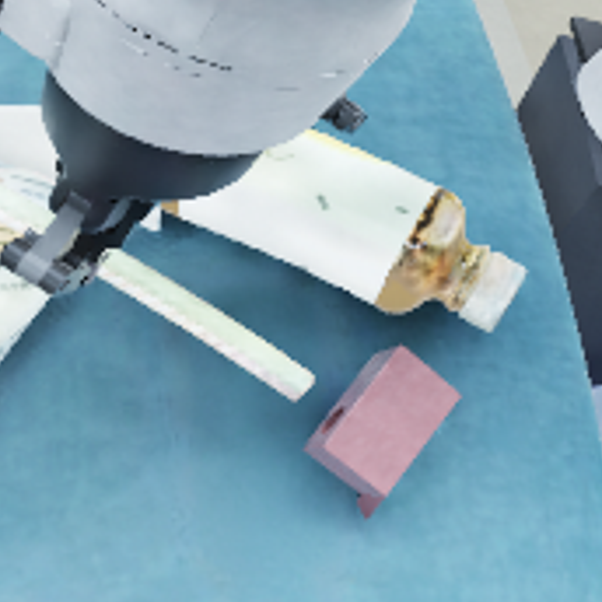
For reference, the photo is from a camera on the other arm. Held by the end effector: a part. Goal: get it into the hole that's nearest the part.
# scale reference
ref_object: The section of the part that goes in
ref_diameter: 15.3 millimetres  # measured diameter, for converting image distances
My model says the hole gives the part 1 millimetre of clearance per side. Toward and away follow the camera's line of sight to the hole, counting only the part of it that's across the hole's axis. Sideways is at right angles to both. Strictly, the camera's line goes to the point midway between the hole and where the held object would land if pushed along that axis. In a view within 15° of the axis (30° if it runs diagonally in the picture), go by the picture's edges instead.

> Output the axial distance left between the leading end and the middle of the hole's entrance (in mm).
17.4
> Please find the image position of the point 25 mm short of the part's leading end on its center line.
[260, 358]
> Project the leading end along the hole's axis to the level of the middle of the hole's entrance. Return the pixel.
[335, 412]
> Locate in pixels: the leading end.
[305, 390]
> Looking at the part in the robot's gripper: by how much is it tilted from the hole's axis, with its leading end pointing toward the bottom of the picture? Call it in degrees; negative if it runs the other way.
-1
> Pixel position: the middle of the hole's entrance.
[332, 420]
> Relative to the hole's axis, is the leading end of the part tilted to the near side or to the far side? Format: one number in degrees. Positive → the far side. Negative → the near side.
-6
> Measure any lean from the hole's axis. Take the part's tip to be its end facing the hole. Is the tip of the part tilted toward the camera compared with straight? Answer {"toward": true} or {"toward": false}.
{"toward": true}
